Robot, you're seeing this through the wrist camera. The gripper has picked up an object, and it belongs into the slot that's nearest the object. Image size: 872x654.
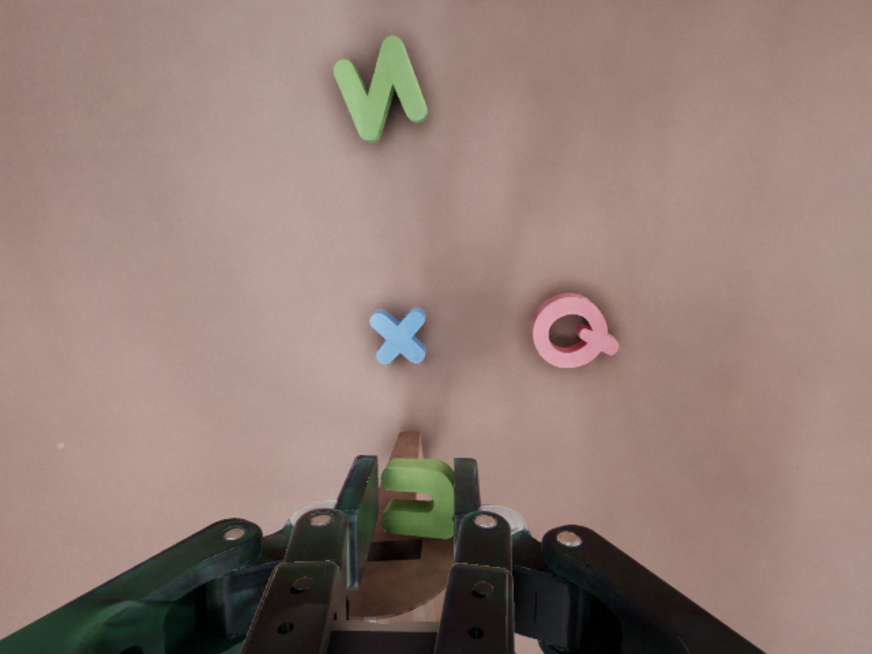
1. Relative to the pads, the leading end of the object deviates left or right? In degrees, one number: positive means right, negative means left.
3
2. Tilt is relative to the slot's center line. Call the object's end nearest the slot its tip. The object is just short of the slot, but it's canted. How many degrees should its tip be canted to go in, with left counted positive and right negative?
-5°
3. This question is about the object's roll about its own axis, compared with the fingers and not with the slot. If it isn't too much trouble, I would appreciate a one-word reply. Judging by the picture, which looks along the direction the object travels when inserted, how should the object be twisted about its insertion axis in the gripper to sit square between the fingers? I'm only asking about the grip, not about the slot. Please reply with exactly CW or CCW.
CCW
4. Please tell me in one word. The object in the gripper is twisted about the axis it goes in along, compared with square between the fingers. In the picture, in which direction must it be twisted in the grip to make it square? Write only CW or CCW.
CCW
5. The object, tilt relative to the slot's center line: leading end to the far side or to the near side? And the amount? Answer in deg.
8° to the near side
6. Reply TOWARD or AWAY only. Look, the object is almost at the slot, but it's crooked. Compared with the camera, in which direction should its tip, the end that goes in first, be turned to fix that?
AWAY
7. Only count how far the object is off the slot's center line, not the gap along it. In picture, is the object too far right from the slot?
Yes
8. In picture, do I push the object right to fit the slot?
No
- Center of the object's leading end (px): (422, 531)
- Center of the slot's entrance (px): (383, 550)
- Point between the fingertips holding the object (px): (419, 488)
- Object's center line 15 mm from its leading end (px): (420, 487)
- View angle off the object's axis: 61°
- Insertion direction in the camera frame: [0.10, 0.96, 0.27]
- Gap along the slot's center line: 5.7 mm
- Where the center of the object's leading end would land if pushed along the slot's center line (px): (424, 546)
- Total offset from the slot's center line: 13.4 mm
